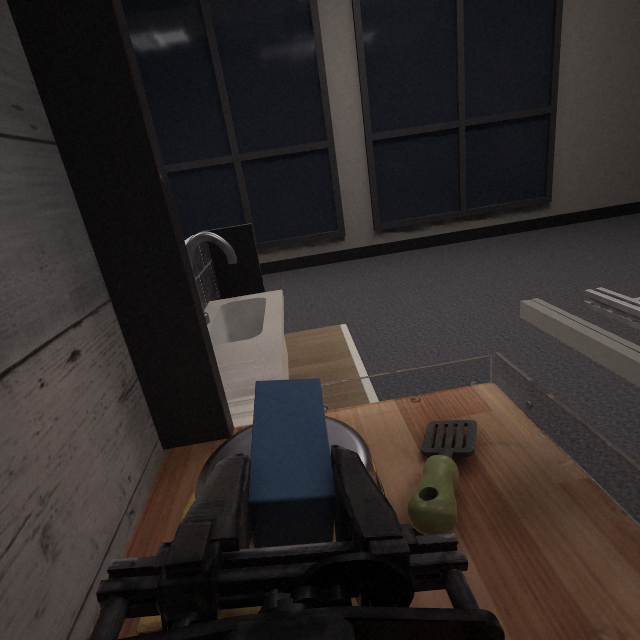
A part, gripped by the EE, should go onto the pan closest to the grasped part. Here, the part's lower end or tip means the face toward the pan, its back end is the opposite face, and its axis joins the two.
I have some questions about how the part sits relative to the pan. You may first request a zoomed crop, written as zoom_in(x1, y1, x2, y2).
zoom_in(200, 250, 590, 640)
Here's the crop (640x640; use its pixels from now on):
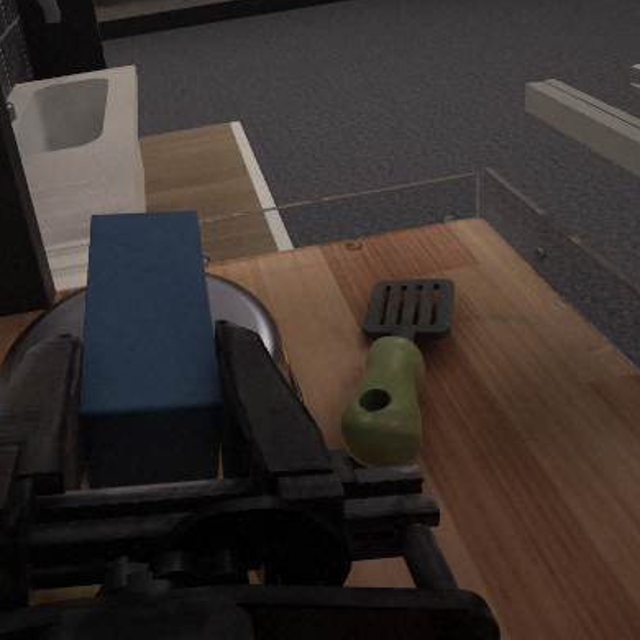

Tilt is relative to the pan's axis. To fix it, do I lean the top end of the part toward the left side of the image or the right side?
Left side

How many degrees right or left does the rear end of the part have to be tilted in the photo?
6.3° left.

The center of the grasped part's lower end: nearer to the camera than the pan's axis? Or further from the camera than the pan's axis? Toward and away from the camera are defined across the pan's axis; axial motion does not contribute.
Nearer

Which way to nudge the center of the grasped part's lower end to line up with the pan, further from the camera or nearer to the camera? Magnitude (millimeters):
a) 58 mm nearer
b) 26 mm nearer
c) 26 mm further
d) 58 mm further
c

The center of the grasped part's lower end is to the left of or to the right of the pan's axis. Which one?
Right

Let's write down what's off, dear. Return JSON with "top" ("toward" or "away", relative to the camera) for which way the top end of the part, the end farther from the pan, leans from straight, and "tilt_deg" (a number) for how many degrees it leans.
{"top": "toward", "tilt_deg": 14.0}

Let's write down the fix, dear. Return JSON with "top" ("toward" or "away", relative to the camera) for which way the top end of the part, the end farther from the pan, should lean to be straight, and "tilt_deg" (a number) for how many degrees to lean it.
{"top": "away", "tilt_deg": 14.0}

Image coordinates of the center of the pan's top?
[135, 345]

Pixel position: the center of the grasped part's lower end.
[149, 370]

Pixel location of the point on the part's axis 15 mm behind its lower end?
[148, 333]

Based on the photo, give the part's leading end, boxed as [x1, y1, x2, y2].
[88, 281, 218, 491]

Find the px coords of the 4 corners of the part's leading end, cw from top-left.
[97, 286], [195, 281], [218, 480], [88, 491]

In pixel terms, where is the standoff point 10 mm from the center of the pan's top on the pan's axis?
[129, 319]

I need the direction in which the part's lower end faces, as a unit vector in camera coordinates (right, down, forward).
[-0.02, 0.84, 0.54]

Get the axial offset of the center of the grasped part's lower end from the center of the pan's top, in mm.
12

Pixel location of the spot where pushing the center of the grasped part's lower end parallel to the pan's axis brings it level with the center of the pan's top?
[157, 404]

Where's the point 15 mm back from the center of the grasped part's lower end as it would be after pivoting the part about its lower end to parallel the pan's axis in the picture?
[140, 325]
